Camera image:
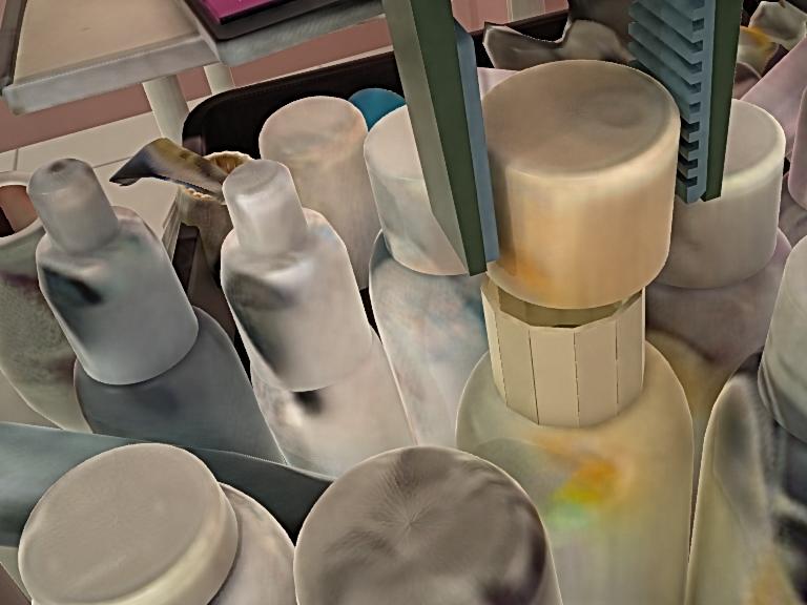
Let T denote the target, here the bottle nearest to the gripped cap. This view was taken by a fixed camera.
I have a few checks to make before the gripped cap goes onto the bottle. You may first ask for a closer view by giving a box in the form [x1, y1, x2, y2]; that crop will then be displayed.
[370, 30, 760, 420]
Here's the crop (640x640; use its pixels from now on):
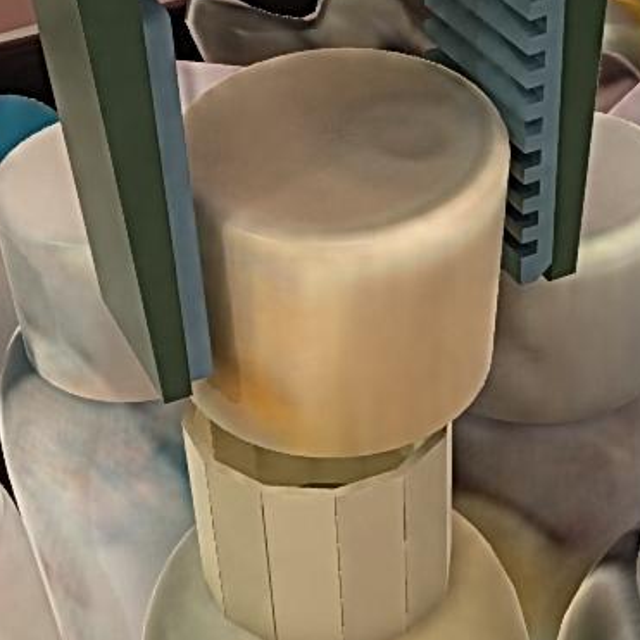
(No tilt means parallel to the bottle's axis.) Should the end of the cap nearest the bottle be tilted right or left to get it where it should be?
right
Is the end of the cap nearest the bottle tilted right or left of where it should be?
left
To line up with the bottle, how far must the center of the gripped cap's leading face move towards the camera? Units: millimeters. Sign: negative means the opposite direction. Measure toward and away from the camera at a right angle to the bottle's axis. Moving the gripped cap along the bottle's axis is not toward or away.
6.0
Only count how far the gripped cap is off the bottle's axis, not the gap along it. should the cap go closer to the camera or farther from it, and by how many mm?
closer to the camera, 6.0 mm
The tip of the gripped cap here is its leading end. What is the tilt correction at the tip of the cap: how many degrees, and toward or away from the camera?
4° toward the camera
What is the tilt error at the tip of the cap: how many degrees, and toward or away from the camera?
4° away from the camera
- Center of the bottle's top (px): (315, 404)
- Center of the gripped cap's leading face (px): (331, 347)
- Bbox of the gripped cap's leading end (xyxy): [176, 248, 491, 460]
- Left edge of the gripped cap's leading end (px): (175, 354)
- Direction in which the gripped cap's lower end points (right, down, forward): [0.13, 0.69, 0.71]
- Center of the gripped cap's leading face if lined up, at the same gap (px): (313, 378)
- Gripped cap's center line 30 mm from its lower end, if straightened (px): (319, 144)
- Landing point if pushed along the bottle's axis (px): (332, 373)
